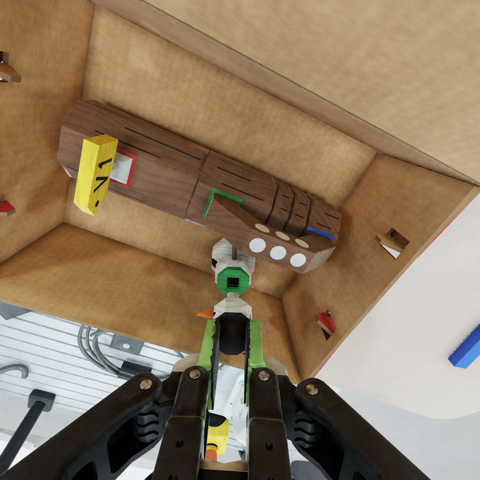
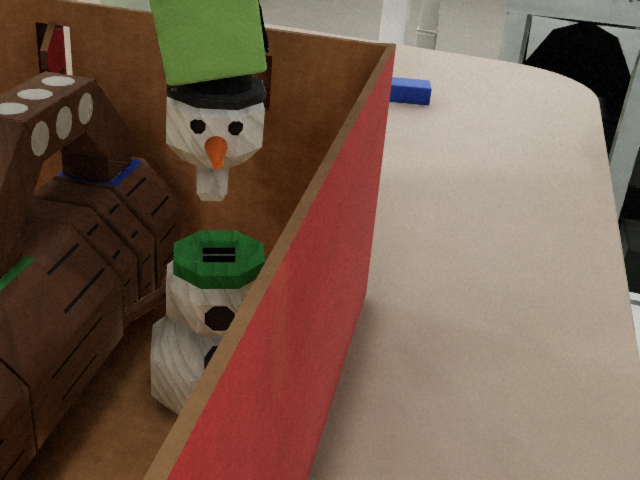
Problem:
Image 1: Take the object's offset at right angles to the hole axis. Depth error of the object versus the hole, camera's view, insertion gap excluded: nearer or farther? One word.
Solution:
nearer

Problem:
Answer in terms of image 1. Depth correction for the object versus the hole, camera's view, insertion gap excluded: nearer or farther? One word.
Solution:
farther

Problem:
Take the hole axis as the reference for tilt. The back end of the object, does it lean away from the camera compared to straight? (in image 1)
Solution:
Yes
